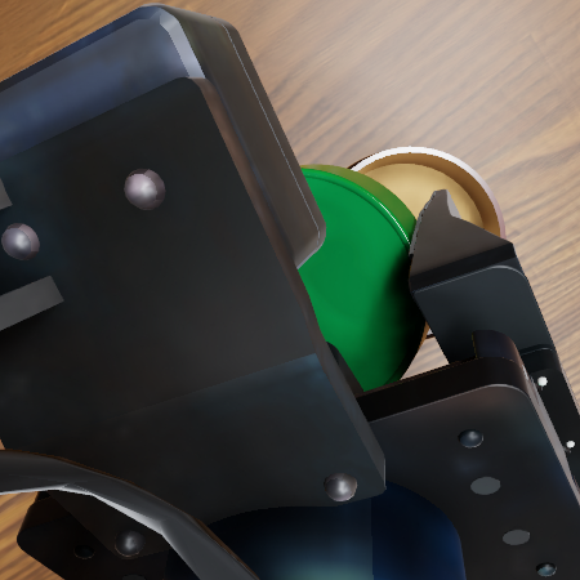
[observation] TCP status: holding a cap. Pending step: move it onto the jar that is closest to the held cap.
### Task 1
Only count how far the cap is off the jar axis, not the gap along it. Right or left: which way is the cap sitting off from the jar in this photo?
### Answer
left
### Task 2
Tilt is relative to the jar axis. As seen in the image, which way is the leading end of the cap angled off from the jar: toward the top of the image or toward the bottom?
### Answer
top
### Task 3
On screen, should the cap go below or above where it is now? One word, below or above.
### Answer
above
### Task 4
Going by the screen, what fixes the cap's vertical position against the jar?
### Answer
Bring it higher
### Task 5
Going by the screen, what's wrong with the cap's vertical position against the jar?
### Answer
It's low
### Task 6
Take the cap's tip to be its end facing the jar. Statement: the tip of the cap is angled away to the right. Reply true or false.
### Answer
true
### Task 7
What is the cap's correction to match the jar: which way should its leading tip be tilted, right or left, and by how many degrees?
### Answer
Left, 15 degrees
